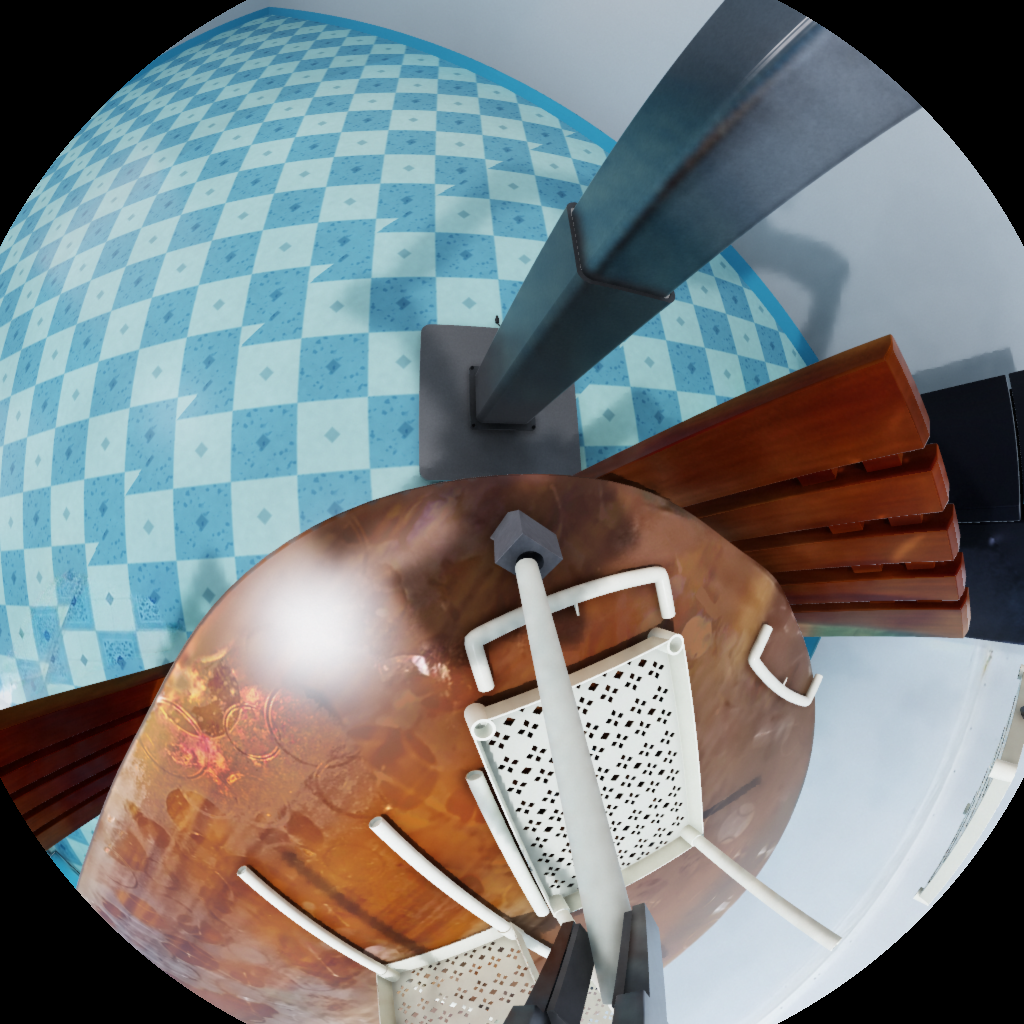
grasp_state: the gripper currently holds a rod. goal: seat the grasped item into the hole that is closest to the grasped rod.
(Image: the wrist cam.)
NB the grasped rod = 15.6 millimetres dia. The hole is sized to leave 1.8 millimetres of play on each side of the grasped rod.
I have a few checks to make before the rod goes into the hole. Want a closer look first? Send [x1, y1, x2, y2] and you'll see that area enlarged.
[460, 530, 560, 630]
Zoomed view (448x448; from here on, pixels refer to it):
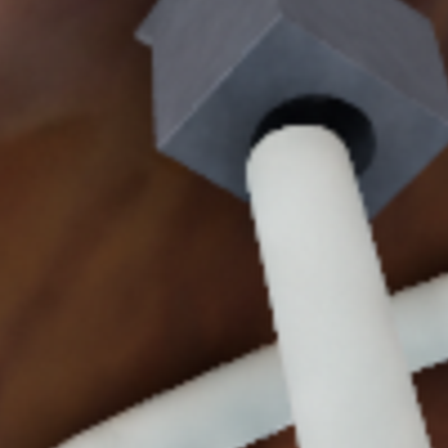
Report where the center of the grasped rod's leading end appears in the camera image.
(298, 167)
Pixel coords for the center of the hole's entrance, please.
(313, 146)
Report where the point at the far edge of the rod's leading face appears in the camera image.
(304, 207)
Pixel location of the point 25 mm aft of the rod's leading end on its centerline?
(322, 269)
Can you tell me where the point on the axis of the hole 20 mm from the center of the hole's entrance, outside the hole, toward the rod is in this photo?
(326, 228)
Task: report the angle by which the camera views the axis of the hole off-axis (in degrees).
37
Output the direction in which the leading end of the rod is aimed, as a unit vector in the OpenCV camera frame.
[-0.10, -0.46, 0.88]
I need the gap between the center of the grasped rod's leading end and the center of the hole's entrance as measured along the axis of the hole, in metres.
0.0044
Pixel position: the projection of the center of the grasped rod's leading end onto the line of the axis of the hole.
(315, 163)
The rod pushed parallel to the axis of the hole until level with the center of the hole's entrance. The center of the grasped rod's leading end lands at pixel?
(295, 149)
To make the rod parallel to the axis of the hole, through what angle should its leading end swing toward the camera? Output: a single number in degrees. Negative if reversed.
1
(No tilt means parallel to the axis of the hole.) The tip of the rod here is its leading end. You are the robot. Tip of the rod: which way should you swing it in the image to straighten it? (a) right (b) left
a
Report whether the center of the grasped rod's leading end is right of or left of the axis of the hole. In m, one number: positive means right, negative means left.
-0.0027
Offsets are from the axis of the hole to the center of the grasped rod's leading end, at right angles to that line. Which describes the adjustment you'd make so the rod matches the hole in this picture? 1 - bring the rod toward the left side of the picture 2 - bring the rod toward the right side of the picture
2
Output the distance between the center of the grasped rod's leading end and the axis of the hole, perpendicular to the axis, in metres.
0.0027
